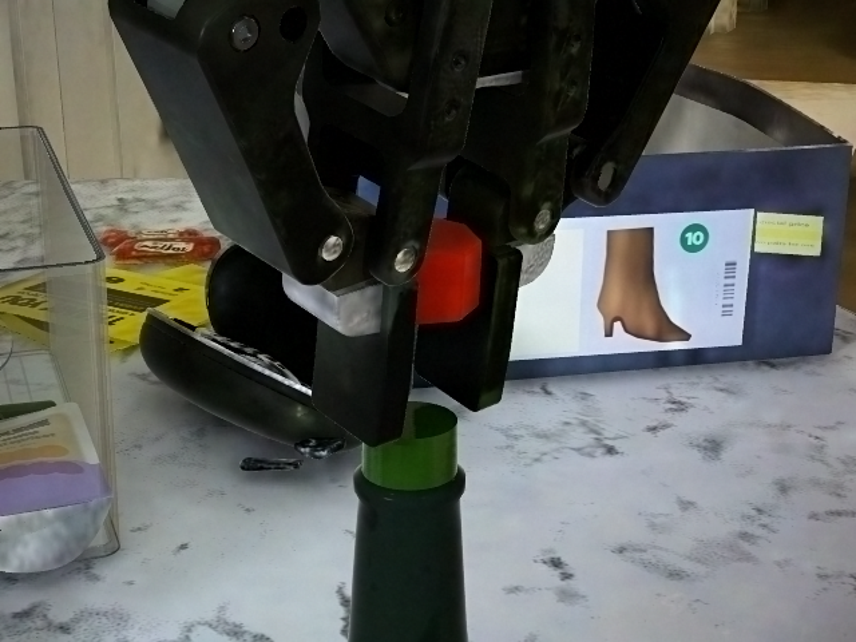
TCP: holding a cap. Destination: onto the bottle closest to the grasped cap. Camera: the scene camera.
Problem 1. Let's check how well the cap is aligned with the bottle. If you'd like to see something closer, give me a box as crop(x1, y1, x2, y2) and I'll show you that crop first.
crop(270, 240, 530, 500)
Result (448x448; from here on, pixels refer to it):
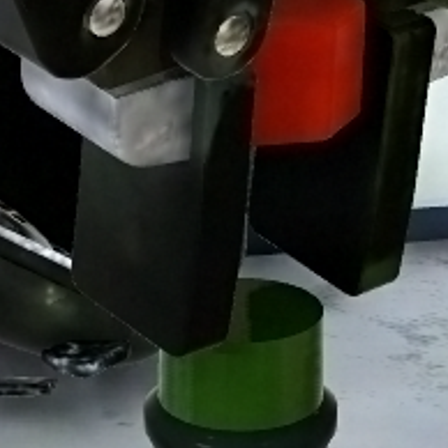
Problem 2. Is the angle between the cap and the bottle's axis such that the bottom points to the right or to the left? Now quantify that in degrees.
Left, 4°
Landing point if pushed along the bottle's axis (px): [255, 313]
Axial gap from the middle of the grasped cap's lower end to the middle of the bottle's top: 27.0 mm
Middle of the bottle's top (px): [241, 309]
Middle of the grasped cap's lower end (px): [255, 104]
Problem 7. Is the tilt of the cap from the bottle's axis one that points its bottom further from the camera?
Yes
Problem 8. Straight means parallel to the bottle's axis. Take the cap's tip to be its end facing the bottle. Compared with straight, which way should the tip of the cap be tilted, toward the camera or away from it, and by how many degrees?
Toward the camera, 4°
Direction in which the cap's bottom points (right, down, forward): [-0.07, 0.91, 0.41]
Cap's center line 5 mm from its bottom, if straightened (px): [255, 64]
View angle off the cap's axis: 67°
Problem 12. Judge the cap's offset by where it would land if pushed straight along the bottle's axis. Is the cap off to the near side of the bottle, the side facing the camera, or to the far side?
near
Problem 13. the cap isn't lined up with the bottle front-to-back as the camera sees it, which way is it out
forward, toward the camera
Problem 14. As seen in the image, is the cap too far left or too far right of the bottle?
Too far right
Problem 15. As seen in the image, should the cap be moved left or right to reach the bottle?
Left
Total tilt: 6°
